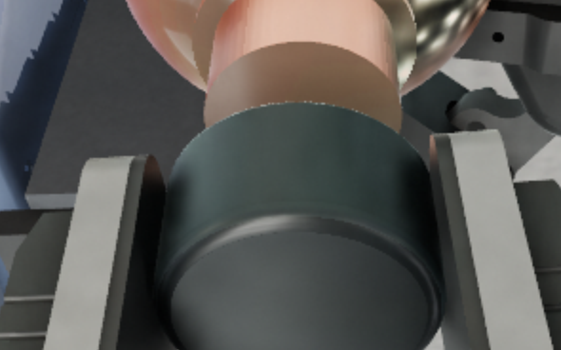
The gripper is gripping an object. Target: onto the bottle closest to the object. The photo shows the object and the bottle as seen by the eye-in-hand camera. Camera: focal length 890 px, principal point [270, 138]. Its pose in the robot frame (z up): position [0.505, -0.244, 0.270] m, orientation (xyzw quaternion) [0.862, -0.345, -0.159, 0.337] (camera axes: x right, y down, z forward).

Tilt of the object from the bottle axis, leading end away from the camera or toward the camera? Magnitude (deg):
Away, 2°

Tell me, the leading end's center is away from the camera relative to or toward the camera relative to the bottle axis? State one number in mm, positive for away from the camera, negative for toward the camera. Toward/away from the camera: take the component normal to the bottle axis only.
0

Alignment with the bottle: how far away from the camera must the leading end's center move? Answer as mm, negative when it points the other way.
0

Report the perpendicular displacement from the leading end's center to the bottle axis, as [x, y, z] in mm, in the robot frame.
[0.4, 0.2, 0.0]

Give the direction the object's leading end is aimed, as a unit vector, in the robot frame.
[-0.04, -0.02, -1.00]

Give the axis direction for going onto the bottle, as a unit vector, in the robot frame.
[0.00, 0.00, -1.00]

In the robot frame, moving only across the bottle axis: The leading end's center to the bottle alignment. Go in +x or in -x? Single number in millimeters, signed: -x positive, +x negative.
0
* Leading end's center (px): [299, 203]
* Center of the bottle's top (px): [302, 120]
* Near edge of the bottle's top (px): [304, 40]
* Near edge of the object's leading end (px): [302, 99]
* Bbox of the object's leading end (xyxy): [167, 100, 433, 288]
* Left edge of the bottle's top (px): [203, 118]
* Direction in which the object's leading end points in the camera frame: [0.03, -0.66, 0.75]
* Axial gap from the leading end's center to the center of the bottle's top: 14 mm
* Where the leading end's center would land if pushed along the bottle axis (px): [301, 122]
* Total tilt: 3°
